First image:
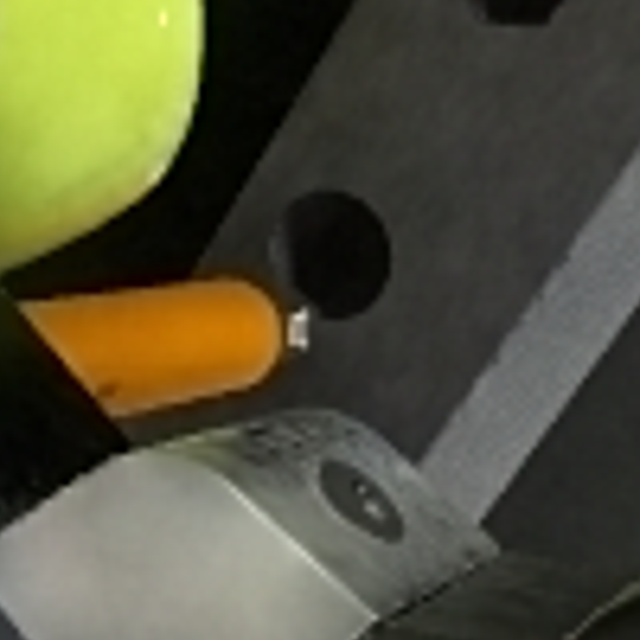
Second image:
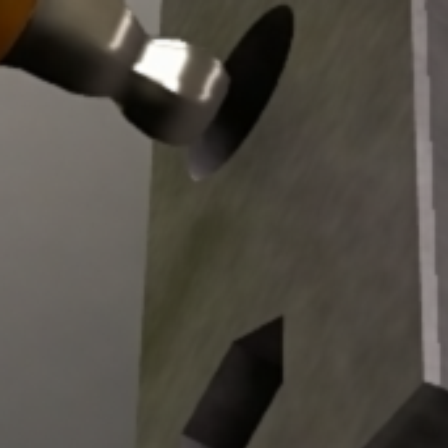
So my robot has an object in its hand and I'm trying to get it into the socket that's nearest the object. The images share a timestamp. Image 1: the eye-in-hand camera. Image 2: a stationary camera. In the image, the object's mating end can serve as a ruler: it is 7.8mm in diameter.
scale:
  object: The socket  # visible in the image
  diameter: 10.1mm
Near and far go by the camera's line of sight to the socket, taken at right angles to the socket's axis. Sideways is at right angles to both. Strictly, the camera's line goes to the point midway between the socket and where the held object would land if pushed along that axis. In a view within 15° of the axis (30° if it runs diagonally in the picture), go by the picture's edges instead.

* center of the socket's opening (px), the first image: (330, 255)
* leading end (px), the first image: (294, 321)
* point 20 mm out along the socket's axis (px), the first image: (205, 295)
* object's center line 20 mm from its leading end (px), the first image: (172, 344)
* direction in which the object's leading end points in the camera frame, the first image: [0.43, -0.11, 0.90]
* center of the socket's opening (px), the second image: (239, 92)
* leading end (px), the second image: (210, 112)
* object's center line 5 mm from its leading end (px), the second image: (127, 64)
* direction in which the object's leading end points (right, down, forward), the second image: [0.87, 0.44, 0.20]
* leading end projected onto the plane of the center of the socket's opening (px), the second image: (250, 133)
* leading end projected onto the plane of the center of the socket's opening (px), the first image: (308, 316)
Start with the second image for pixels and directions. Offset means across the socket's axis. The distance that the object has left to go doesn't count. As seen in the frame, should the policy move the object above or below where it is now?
Above
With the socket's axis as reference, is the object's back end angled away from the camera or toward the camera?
away
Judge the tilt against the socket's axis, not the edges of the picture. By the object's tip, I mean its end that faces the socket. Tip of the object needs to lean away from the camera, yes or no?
Yes
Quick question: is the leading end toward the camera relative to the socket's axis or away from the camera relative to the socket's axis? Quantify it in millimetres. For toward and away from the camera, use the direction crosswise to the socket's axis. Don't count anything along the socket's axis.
5.0 mm toward
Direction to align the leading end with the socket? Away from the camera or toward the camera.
away
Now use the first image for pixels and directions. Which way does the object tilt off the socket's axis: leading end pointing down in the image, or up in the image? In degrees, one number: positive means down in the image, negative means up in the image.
4.4
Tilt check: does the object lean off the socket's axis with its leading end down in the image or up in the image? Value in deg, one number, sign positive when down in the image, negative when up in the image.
4.4
